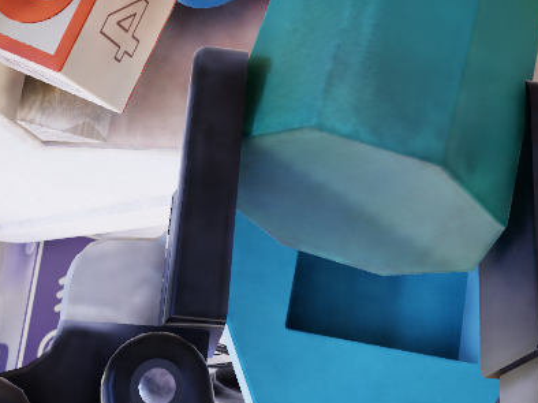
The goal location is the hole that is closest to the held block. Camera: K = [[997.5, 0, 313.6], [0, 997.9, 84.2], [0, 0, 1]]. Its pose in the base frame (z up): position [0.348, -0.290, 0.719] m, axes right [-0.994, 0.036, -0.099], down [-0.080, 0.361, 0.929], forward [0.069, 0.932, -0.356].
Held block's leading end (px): [361, 153]
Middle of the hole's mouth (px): [395, 250]
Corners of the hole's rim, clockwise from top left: [317, 142], [498, 177], [478, 364], [284, 328]
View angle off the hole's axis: 14°
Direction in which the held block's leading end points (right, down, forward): [-0.13, 0.51, 0.85]
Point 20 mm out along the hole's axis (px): [410, 231]
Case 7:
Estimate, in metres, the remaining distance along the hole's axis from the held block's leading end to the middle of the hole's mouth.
Unclear from nearly end-on: probably 0.0640 to 0.0880 m. A look from the side would settle it.
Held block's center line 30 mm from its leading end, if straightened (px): [389, 90]
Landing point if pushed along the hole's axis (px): [322, 240]
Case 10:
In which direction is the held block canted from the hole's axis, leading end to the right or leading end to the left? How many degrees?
Left, 3°
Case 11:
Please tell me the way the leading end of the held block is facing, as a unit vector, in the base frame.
[0.14, 0.97, 0.18]
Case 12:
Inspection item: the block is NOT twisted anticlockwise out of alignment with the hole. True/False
True
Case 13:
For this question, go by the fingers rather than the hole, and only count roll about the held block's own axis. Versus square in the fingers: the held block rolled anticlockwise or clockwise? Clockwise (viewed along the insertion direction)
Clockwise
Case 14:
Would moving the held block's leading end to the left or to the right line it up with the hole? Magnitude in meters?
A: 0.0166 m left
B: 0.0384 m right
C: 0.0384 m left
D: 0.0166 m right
D
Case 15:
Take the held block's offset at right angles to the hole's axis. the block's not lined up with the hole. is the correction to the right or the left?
to the right
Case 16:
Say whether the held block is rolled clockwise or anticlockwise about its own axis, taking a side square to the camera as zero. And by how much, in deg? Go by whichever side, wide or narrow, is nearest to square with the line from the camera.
Anticlockwise, 4°
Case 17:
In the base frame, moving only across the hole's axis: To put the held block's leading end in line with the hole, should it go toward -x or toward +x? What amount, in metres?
-x, 0.0166 m
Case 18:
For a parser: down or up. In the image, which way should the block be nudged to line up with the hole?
down
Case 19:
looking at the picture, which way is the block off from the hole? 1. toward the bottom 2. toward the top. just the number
2
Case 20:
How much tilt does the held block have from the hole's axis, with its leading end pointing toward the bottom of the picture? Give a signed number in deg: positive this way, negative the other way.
10
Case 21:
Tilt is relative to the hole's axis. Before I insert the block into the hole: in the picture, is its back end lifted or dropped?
Lifted
